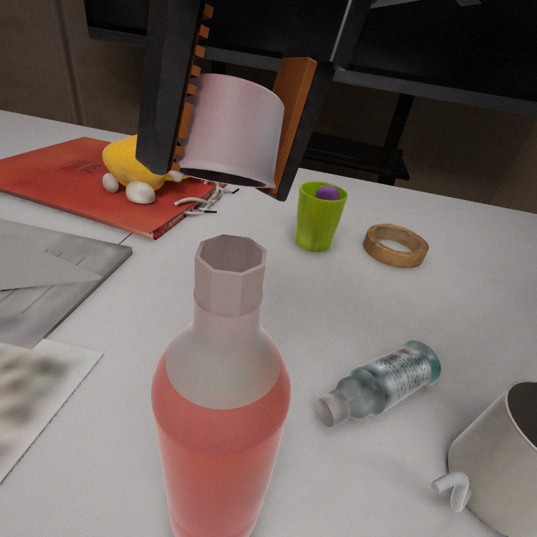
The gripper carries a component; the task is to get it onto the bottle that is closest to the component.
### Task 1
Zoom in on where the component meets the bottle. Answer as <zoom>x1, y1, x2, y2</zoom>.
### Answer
<zoom>100, 40, 380, 320</zoom>
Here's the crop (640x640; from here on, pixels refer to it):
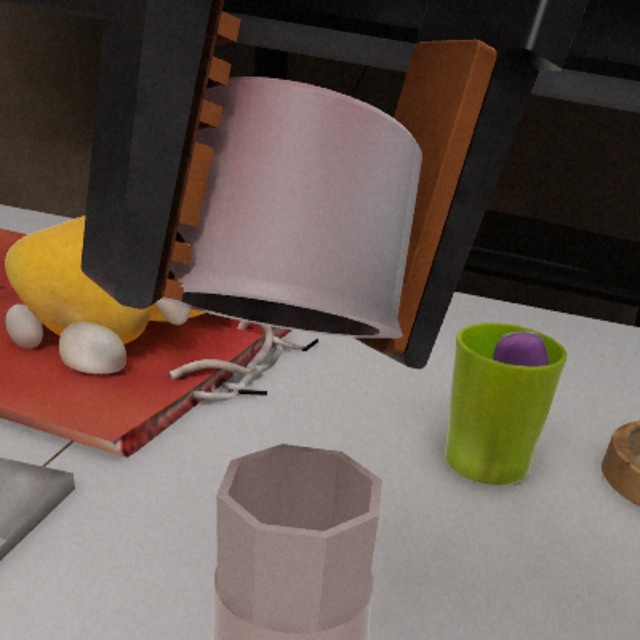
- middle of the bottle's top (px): (302, 486)
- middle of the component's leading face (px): (278, 315)
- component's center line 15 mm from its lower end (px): (295, 192)
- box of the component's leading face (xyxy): [149, 286, 401, 339]
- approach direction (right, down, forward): [-0.12, 0.80, 0.58]
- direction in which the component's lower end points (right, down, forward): [-0.16, 0.98, 0.13]
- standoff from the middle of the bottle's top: 25 mm
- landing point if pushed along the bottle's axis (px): (271, 480)
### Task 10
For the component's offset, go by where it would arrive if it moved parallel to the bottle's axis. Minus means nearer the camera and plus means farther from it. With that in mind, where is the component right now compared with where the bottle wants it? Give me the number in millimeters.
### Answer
+1 mm
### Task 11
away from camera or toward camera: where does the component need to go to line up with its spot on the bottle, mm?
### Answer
toward camera, 1 mm
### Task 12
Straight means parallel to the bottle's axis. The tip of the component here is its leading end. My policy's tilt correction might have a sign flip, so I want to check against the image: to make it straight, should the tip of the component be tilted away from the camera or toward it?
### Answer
The tip should be tilted away from the camera.
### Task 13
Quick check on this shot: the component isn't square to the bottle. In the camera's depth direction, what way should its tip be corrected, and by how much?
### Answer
Away from the camera, 28°
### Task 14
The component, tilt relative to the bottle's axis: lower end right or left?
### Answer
left
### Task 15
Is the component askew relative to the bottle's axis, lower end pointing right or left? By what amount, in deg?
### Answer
5° left
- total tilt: 28°
